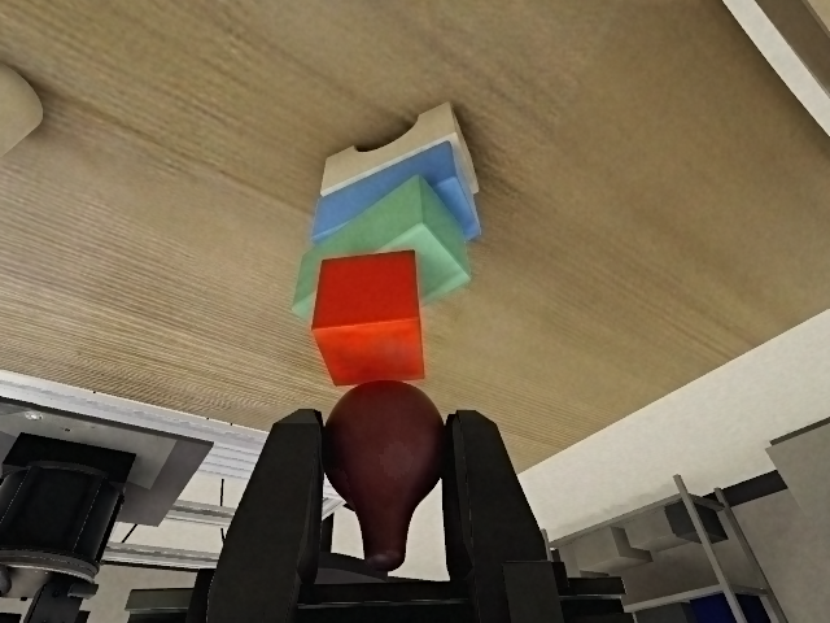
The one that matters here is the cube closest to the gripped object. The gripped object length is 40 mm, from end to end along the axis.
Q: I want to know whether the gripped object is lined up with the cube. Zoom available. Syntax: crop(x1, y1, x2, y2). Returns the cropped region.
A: crop(90, 133, 580, 623)
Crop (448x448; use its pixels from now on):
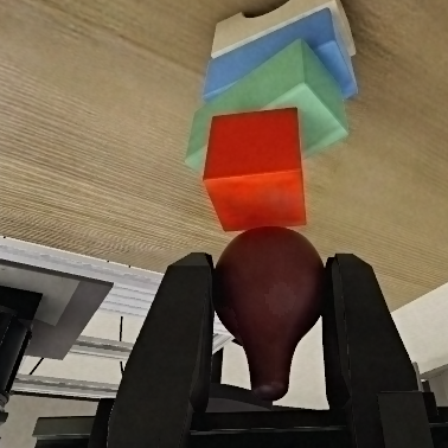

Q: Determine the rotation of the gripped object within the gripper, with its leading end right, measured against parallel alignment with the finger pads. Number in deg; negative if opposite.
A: 0

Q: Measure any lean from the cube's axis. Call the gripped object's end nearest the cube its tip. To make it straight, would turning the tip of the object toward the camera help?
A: Yes

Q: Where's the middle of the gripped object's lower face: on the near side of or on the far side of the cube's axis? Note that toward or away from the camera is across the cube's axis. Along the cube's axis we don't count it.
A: Far side

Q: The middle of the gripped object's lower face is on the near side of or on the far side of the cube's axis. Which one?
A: Far side

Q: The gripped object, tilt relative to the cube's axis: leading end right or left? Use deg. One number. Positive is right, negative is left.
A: 0

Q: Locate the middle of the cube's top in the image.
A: (259, 205)

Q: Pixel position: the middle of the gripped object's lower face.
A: (270, 259)

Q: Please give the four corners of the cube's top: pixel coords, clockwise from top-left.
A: (201, 180), (301, 170), (309, 225), (224, 234)

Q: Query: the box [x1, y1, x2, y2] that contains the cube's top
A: [201, 170, 309, 234]

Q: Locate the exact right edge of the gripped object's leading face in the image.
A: (318, 259)

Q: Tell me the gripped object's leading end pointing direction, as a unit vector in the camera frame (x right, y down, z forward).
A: [-0.05, -0.58, 0.81]

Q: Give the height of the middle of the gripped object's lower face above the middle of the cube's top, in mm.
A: 15 mm

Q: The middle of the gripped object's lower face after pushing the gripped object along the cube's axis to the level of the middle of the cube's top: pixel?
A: (270, 217)
